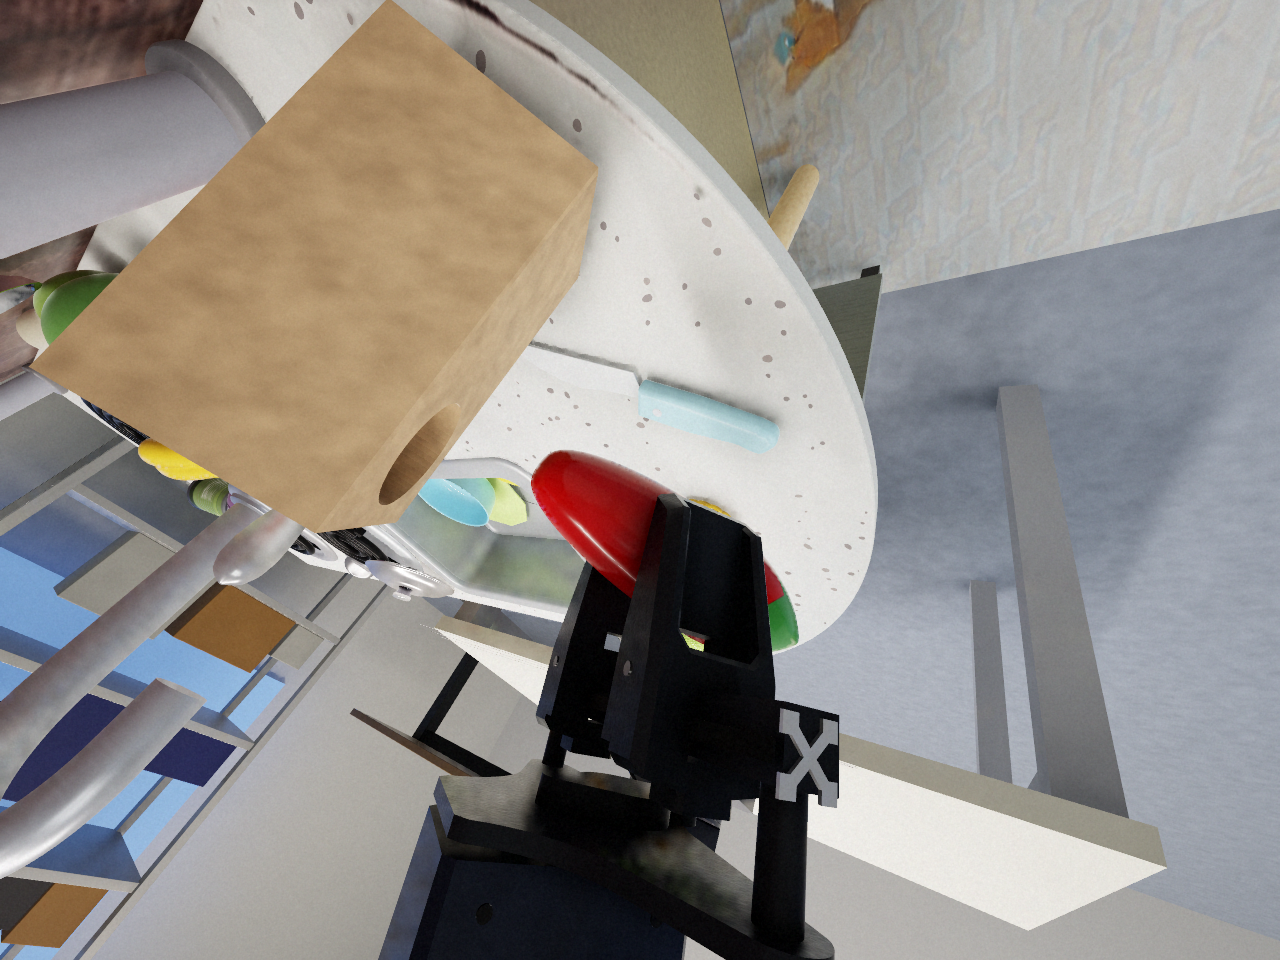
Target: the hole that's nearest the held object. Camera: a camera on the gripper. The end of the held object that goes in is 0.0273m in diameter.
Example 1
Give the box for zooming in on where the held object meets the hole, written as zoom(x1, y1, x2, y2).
zoom(280, 10, 910, 640)
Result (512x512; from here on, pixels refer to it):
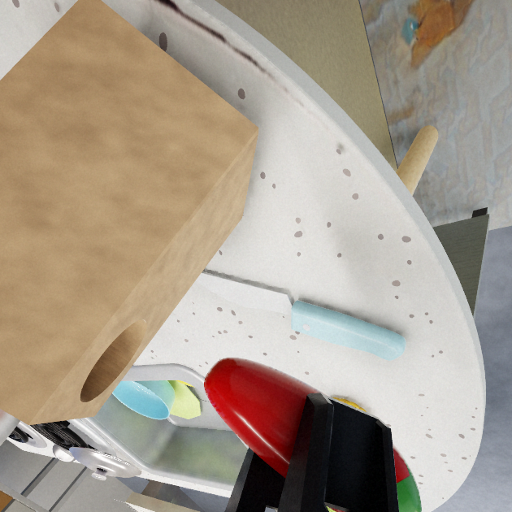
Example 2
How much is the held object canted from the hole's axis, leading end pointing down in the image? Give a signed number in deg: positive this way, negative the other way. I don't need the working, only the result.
-1
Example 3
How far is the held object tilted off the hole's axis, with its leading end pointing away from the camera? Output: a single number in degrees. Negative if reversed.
-7
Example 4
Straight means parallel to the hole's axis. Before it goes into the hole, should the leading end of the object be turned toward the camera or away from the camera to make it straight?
away
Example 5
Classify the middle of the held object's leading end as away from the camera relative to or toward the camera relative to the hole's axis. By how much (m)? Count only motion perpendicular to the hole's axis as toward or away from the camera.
toward, 0.012 m
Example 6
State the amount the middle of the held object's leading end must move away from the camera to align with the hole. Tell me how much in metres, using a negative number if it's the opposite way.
0.012
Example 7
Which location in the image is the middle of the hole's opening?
[115, 360]
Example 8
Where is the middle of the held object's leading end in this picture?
[210, 369]
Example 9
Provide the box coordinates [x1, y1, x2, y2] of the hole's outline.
[80, 319, 147, 402]
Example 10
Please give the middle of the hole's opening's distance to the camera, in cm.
12.5 cm
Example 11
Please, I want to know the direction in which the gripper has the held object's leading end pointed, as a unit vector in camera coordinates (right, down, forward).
[-0.78, -0.57, -0.27]
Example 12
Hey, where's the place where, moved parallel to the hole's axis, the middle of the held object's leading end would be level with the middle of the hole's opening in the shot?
[133, 318]
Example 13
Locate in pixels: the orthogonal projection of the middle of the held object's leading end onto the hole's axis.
[186, 405]
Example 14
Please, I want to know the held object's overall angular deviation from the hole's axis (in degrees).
7 degrees
